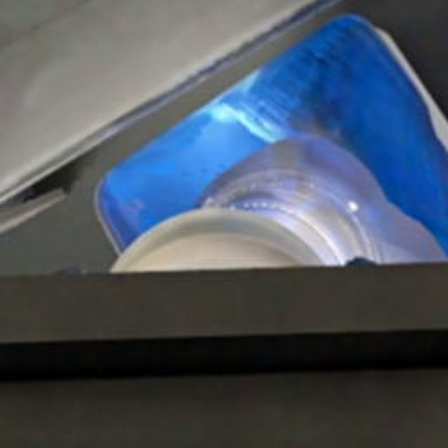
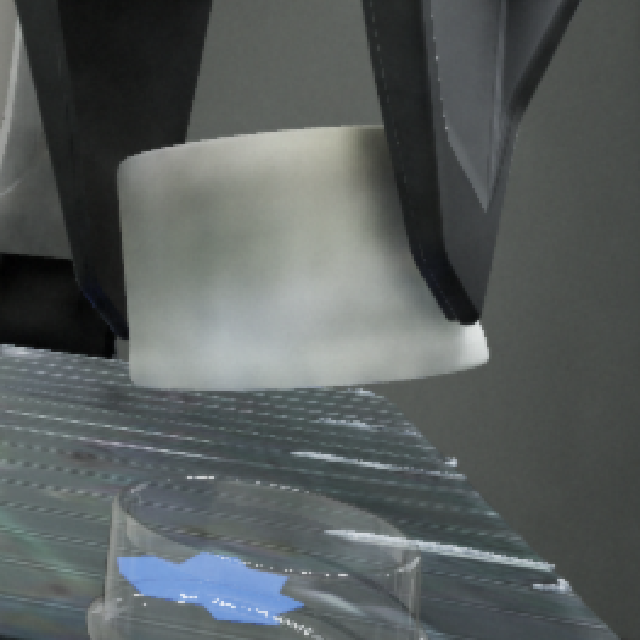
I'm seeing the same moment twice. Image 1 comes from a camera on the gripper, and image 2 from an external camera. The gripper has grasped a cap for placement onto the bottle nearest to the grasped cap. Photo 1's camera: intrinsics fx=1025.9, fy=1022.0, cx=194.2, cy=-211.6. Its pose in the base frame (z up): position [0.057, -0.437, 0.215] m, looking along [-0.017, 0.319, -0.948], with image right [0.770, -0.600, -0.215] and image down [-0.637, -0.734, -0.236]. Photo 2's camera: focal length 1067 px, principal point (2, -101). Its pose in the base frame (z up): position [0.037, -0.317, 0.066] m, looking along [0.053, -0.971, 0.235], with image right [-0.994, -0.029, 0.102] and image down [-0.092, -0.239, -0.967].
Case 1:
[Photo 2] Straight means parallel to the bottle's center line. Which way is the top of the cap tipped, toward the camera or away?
away
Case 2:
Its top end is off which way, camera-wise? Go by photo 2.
Away from the camera.
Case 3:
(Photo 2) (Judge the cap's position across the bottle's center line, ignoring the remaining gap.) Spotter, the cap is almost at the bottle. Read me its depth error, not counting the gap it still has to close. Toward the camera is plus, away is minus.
-1.4 mm
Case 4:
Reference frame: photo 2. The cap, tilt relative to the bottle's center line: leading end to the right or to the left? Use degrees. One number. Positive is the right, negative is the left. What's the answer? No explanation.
11.4
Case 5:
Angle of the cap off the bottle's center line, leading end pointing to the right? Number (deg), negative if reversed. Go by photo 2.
11.4
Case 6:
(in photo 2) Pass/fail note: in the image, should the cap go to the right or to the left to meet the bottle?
To the left
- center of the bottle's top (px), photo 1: (256, 303)
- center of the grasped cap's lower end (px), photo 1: (220, 349)
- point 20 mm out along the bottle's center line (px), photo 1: (234, 336)
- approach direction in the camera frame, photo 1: [0.22, 0.24, 0.95]
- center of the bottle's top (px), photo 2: (262, 517)
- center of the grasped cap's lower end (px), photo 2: (304, 369)
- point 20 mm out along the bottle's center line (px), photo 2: (270, 329)
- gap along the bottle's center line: 16.0 mm
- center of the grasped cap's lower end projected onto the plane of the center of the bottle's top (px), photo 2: (299, 520)
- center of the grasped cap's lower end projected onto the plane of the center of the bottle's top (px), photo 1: (238, 322)
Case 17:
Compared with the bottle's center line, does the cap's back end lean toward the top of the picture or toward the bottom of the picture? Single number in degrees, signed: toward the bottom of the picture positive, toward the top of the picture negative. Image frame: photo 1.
-1.8
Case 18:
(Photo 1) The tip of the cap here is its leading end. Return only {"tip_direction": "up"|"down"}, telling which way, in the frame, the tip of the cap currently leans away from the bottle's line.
{"tip_direction": "down"}
